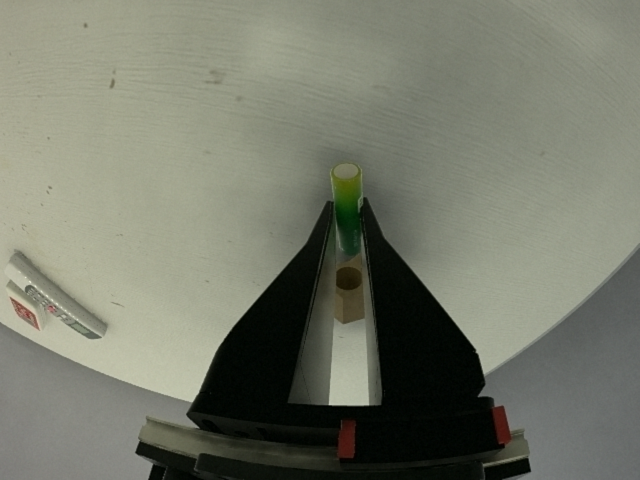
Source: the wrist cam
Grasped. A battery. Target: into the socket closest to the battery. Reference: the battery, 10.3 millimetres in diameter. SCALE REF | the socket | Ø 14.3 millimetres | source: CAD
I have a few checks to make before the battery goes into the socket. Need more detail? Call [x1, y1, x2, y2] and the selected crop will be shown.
[270, 140, 420, 290]
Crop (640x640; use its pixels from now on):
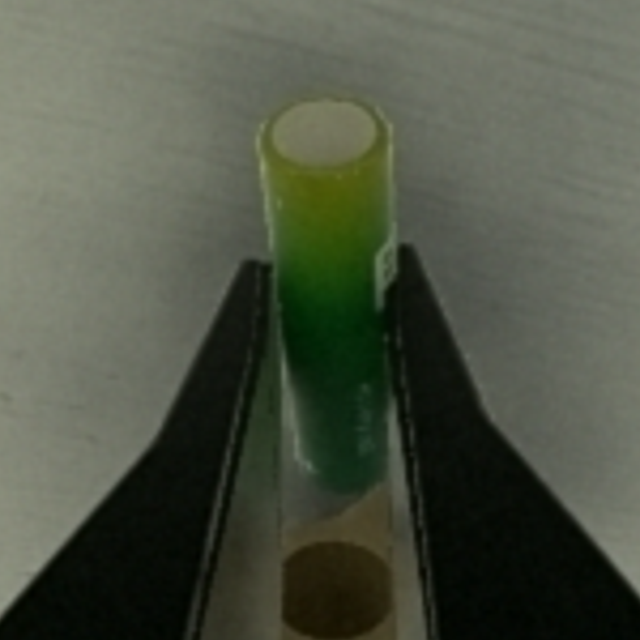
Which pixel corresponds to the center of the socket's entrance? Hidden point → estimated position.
[333, 589]
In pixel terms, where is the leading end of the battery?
[347, 461]
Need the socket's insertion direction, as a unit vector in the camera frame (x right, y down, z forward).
[0.06, 0.71, 0.70]
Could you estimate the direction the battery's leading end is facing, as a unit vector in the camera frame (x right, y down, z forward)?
[0.12, 0.59, 0.80]
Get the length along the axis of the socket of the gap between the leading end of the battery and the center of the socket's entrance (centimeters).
1.92
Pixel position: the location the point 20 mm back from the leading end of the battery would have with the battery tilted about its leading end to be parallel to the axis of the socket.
[349, 311]
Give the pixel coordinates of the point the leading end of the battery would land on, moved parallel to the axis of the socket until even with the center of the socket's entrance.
[345, 578]
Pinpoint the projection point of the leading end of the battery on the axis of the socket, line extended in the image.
[333, 473]
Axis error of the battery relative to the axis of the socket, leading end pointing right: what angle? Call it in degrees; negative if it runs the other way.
3
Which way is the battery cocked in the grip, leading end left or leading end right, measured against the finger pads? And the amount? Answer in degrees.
0°
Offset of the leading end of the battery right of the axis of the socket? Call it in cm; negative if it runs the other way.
0.14
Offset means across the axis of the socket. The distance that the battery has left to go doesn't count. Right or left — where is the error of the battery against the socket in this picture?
Right
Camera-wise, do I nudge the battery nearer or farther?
nearer
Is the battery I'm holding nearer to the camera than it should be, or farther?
It's farther than it should be.
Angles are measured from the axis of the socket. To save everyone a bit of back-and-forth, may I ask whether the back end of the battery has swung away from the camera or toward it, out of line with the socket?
Toward
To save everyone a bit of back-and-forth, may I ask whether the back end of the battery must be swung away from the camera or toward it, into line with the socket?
Away
